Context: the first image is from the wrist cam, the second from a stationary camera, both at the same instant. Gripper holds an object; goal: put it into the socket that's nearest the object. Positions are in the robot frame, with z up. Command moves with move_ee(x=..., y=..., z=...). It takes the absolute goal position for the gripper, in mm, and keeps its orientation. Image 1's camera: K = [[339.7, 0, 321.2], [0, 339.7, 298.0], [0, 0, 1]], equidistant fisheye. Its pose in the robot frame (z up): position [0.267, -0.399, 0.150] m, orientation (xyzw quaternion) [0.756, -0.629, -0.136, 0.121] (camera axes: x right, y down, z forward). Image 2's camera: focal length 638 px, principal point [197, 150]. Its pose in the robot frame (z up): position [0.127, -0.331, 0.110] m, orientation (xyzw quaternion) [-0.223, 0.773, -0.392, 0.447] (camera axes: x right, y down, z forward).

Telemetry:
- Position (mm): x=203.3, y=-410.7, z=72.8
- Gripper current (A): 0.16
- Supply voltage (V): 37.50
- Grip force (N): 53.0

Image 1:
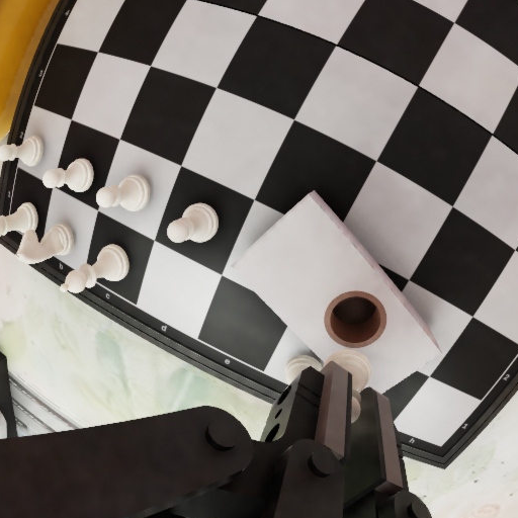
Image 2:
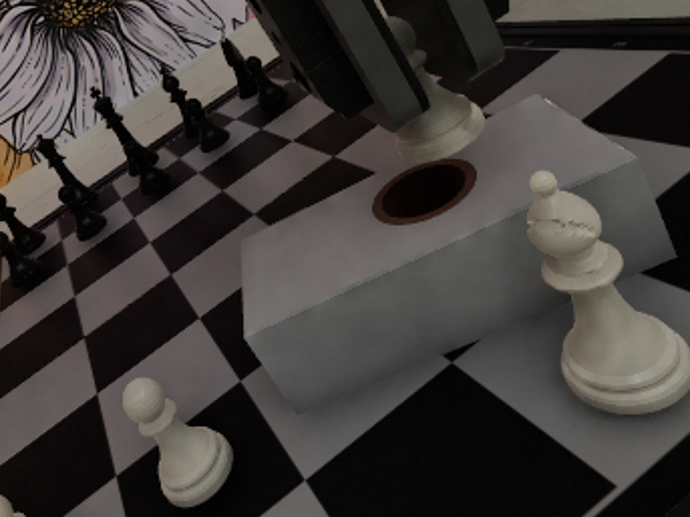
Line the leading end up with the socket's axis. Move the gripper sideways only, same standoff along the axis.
move_ee(x=215.4, y=-411.4, z=72.8)
